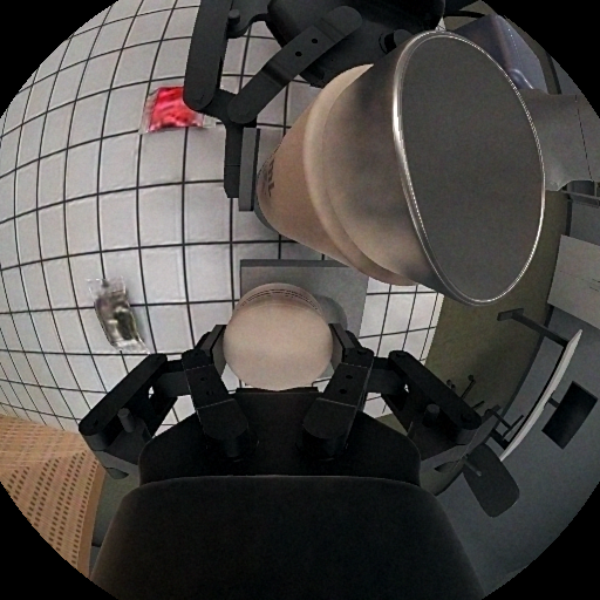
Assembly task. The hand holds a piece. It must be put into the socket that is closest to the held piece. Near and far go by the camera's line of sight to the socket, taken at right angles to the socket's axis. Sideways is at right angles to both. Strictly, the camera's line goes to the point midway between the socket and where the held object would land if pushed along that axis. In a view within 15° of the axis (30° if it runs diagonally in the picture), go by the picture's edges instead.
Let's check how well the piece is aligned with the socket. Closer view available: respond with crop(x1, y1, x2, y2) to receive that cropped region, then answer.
crop(180, 150, 470, 440)
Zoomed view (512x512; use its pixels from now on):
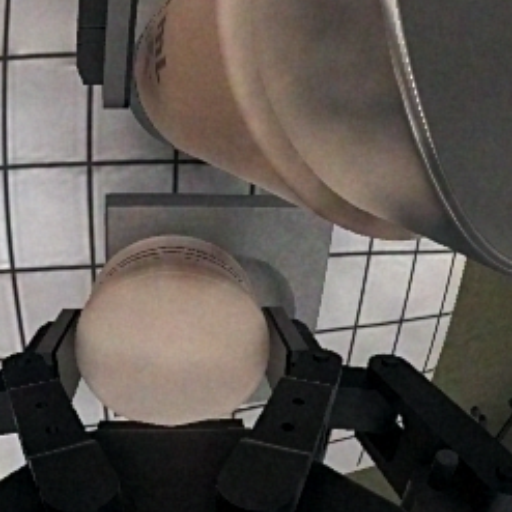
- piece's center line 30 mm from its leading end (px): (172, 358)
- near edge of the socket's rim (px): (198, 266)
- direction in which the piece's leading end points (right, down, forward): [-0.08, -0.36, 0.93]
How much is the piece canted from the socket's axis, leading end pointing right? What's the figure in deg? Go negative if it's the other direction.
+10
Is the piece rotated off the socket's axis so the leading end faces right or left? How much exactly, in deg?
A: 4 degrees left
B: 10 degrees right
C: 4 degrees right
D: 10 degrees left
B
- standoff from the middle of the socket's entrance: 18.0 mm
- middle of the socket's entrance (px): (229, 324)
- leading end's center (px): (172, 315)
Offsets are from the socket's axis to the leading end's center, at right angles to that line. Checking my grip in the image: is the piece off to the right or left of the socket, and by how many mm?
Left, 18.8 mm
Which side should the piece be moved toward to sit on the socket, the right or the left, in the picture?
right
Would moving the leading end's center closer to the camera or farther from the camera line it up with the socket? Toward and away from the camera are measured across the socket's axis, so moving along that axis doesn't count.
farther
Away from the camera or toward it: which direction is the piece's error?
Toward the camera.
